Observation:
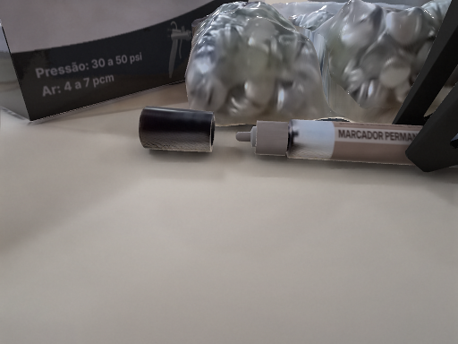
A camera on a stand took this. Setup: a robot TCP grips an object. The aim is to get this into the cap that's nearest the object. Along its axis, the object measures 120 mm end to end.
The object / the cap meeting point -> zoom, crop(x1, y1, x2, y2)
crop(200, 60, 320, 180)
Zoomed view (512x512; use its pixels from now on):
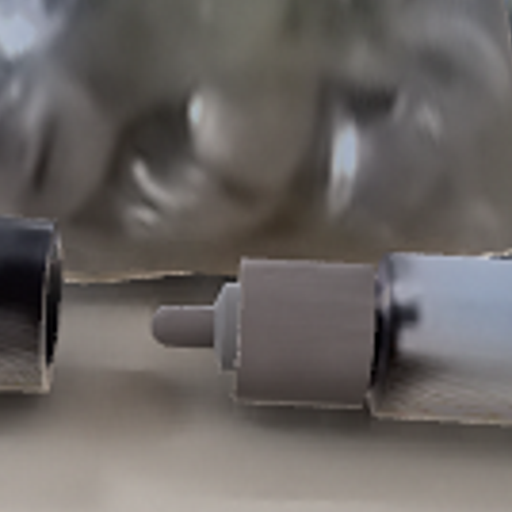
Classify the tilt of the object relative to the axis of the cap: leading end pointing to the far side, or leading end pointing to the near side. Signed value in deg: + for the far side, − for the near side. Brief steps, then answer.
If it were straight, the object would be seen about 88° from end-on
It's seen about 88° from end-on
Its rear end leans 88 - 88 = 0°
Answer: 0
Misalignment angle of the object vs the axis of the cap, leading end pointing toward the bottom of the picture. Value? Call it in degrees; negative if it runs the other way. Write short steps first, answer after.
Leading end at (149, 325)
30 mm back along its center line: (423, 340)
If it were straight, that would be at (424, 346)
The difference has a component of 5.2 px toward the top of the picture
At about 9.24 px/mm, that's 5.2 / 9.24 = 0.6 mm
Its rear end leans asin(0.6 / 30) = 1° that way, so its leading end points toward the bottom of the picture
Answer: 1
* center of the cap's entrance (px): (52, 308)
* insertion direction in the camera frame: [-1.00, -0.08, 0.05]
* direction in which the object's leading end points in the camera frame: [-1.00, -0.06, 0.04]
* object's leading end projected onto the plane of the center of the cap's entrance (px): (53, 318)
